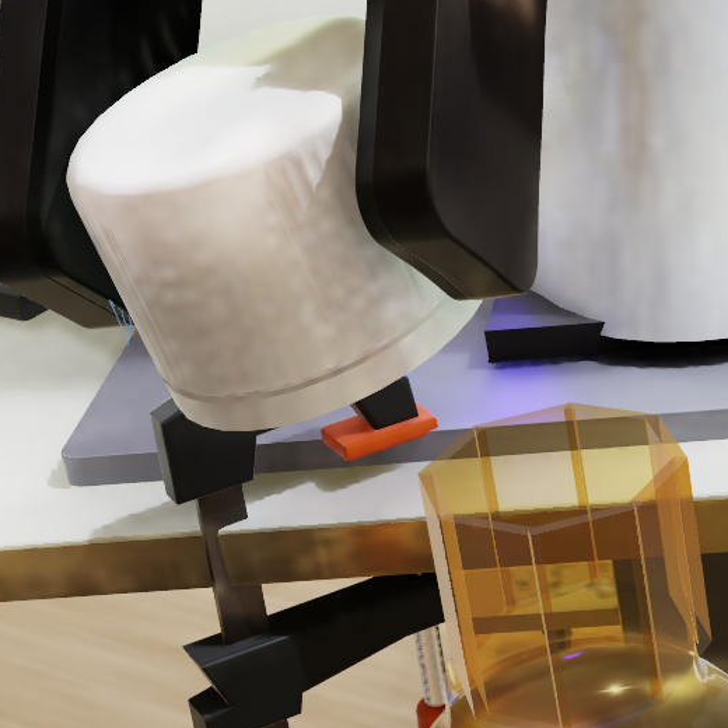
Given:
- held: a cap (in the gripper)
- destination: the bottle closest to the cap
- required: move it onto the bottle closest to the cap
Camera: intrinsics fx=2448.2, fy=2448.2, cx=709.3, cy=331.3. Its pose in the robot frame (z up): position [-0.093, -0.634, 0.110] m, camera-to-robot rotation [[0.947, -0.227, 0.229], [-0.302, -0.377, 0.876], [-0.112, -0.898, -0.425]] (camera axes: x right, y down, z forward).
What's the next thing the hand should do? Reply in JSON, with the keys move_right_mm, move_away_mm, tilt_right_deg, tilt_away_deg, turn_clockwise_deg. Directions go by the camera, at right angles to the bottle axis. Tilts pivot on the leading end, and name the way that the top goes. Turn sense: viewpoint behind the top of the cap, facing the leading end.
{"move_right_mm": 18.0, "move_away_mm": 3.6, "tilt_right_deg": 13, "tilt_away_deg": 4, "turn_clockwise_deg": 0}

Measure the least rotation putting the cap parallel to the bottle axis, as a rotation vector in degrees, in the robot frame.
[-2, 14, 0]

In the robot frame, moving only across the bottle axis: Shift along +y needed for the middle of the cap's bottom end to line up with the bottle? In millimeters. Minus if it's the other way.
+1.2

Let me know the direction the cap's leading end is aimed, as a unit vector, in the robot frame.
[0.24, 0.04, -0.97]

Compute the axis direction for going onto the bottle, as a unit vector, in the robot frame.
[0.00, 0.00, -1.00]

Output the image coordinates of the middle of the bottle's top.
(551,465)

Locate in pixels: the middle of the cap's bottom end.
(333,325)

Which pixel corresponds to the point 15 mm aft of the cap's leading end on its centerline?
(265,191)

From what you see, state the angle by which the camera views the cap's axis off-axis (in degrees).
63

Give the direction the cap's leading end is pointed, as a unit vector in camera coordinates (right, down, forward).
[0.32, 0.80, 0.50]

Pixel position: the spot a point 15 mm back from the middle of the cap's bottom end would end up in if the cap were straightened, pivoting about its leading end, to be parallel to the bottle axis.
(303,175)

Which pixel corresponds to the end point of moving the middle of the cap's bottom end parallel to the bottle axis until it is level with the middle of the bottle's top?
(370,516)
